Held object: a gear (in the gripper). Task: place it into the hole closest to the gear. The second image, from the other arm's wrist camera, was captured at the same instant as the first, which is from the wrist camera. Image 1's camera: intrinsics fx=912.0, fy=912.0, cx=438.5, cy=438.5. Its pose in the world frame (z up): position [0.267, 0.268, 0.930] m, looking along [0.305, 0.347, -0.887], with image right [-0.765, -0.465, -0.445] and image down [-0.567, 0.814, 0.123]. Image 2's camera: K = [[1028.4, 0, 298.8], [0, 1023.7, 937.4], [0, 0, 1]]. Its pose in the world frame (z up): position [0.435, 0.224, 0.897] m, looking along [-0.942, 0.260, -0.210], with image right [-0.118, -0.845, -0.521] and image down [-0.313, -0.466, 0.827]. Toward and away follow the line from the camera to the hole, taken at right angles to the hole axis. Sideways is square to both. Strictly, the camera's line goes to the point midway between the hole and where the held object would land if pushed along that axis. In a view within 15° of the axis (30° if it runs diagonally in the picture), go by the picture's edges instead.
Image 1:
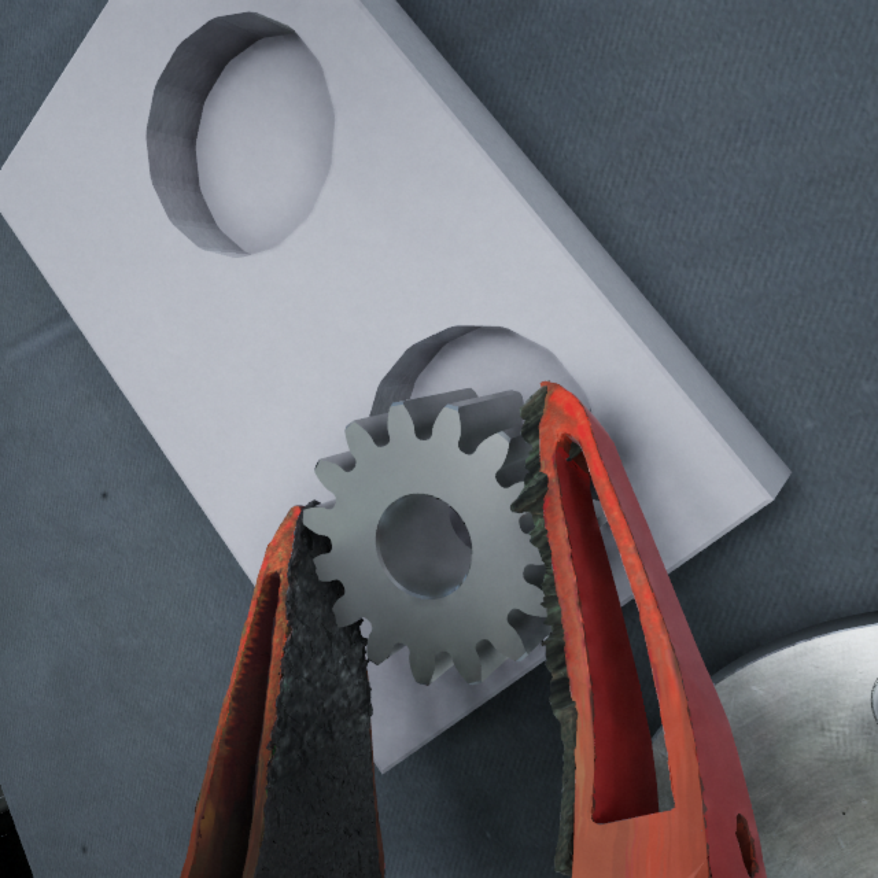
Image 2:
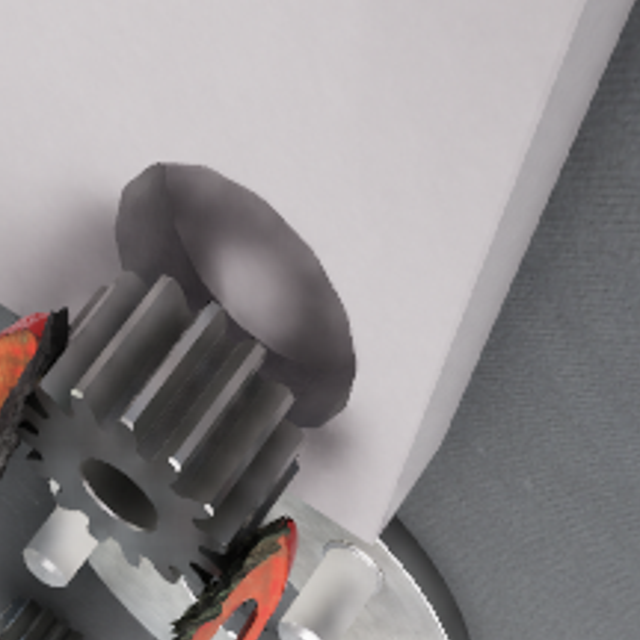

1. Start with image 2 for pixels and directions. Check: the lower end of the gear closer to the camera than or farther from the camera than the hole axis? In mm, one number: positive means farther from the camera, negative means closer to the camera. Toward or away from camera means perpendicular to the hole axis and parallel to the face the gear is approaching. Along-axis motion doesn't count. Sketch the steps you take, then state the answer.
Image 2: leading end at (200,387), hole at (234,310)
Image 1: leading end at (489,511), hole at (476,453)
Let g be the gap along the axis, d the offset away from image 2's camera, and s the offset to the right in image 2
s ≈ 3.0 mm
In image 2 it looks 12.5 mm out along the axis: 0.81 g + 0.58 d - 0.01 s = 12.5
In image 1 it looks 10.1 mm across the axis (down is positive): 1.0 d + 0.01 s = 10.1
Solving: g = 8.3 mm, d = 10.1 mm
Answer: 10.1
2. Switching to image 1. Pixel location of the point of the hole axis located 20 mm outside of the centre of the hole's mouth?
(424,470)
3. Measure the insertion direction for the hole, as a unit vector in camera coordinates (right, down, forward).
[0.45, -0.12, 0.89]
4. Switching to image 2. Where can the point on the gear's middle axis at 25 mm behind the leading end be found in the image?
(119,495)
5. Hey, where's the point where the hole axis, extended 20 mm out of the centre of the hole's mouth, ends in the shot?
(167,398)
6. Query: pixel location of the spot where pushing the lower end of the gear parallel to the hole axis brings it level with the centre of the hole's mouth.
(225,353)
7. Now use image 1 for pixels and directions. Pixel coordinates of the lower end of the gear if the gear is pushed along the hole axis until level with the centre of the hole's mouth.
(508,502)
